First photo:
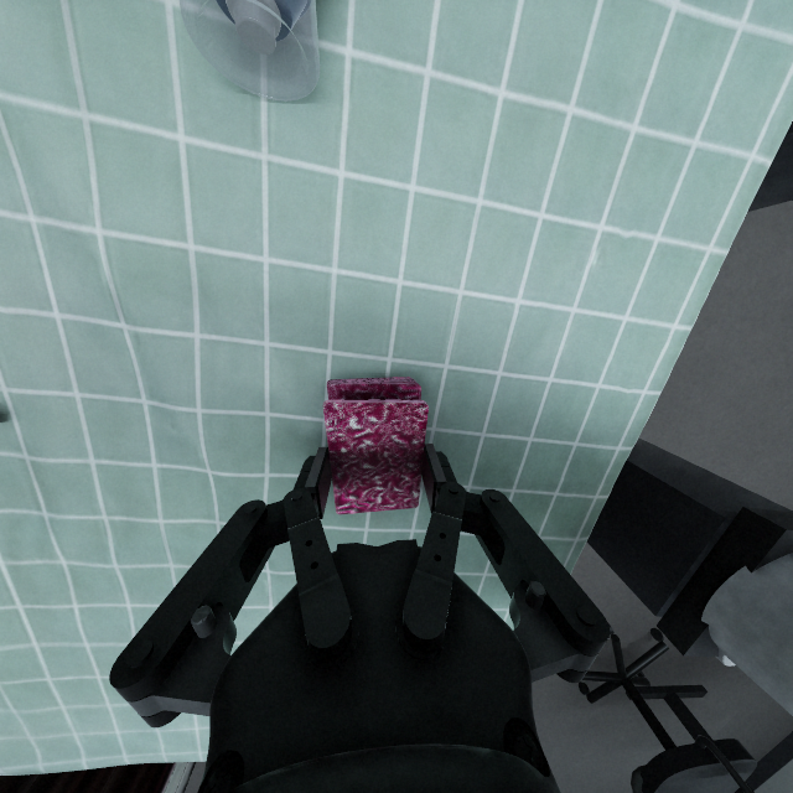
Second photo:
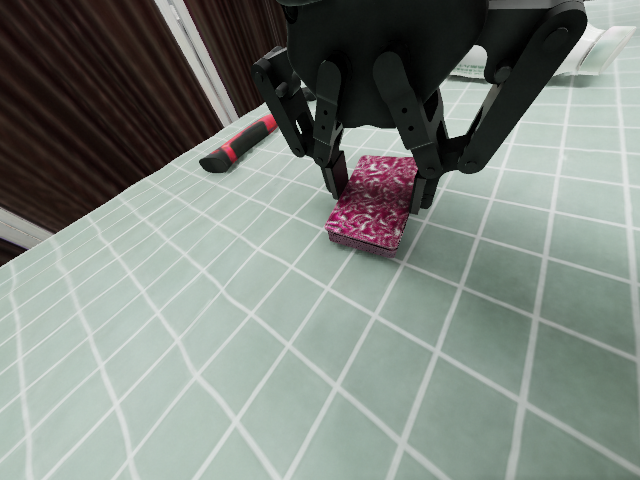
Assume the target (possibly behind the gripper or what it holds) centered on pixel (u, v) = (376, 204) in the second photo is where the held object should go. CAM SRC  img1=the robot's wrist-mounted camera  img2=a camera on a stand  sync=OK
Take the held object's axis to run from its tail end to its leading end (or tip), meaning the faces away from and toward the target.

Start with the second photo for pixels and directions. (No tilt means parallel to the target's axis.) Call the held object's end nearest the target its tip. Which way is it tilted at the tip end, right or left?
right
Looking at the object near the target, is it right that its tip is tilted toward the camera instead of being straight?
No
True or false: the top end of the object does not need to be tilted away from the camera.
False
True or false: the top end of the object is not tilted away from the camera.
True
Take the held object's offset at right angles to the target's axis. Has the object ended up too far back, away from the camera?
No
